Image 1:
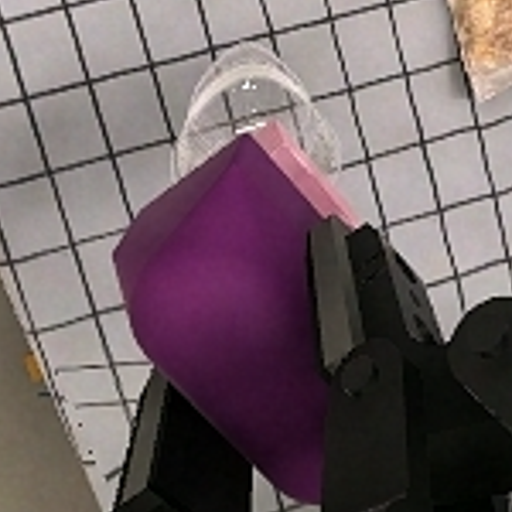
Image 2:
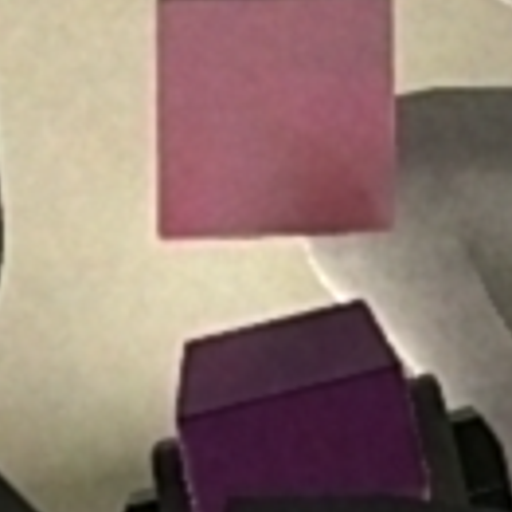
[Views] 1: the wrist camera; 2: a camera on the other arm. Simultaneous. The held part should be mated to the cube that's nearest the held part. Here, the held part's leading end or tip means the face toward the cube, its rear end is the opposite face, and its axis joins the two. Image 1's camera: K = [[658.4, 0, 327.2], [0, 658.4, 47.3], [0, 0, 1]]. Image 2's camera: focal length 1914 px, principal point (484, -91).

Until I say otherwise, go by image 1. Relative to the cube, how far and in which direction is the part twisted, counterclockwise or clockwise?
It's twisted 2° clockwise.
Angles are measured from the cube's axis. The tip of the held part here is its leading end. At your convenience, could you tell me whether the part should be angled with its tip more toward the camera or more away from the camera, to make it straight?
Away
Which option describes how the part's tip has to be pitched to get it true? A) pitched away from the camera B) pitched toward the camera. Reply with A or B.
A
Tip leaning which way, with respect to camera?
Toward the camera.
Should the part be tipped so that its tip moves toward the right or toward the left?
Its tip should move toward the left.
